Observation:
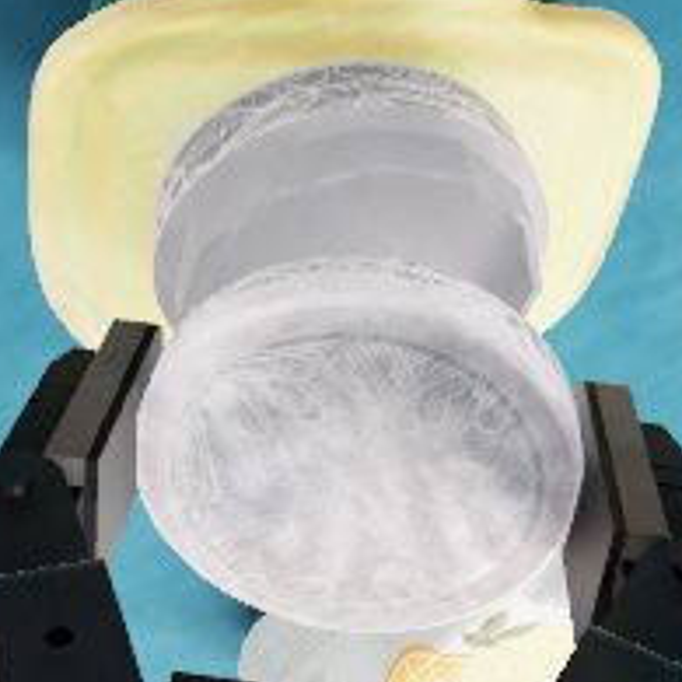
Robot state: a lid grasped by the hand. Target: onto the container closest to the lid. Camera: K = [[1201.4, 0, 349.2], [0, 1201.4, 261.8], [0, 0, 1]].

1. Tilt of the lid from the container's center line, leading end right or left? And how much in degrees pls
12° right

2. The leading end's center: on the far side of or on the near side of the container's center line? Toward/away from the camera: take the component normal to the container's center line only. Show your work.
Leading end at x=360, y=437, container at x=364, y=304
Gap along the axis ≈ 18.7 mm
Pushed straight on, it lands at x=339, y=339
Its miss has a component of 29.4 px to the far side
Scale that way ≈ 4.25 px/mm
Offset = 29.4 / 4.25 = 6.9 mm
=> Far side

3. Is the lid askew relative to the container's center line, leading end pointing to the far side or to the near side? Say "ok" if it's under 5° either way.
Far side

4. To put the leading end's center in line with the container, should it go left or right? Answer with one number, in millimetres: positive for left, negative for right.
-4.9

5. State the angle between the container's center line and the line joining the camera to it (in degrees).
49

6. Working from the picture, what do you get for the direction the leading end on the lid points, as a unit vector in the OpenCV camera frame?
[0.08, -0.54, 0.84]

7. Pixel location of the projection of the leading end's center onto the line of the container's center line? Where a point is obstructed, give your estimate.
x=387, y=402
